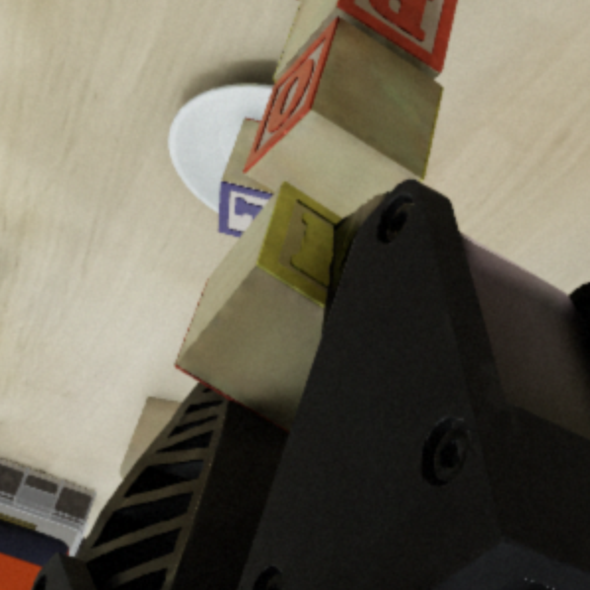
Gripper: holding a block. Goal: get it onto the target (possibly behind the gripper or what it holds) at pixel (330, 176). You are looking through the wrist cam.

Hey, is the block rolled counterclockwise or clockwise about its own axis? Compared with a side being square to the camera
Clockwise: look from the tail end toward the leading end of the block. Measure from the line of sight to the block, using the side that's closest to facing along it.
clockwise
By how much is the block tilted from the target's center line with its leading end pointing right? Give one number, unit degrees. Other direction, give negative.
-1.2
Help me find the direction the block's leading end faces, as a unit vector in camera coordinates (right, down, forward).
[0.16, -0.56, 0.81]
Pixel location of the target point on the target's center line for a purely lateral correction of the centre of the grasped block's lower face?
[304, 268]
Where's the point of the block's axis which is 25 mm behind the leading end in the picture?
[284, 344]
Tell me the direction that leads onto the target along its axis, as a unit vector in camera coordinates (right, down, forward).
[0.25, -0.80, 0.54]
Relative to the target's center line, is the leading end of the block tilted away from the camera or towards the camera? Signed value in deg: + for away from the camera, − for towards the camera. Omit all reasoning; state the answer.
+21.2
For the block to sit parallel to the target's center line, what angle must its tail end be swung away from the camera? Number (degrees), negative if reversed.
+21.2
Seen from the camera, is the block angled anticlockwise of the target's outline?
Yes
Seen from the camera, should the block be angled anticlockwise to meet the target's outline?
No
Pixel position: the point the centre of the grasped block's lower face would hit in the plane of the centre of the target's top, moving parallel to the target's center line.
[329, 176]
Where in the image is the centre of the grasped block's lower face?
[303, 268]
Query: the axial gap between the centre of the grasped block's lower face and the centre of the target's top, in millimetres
25.3 mm
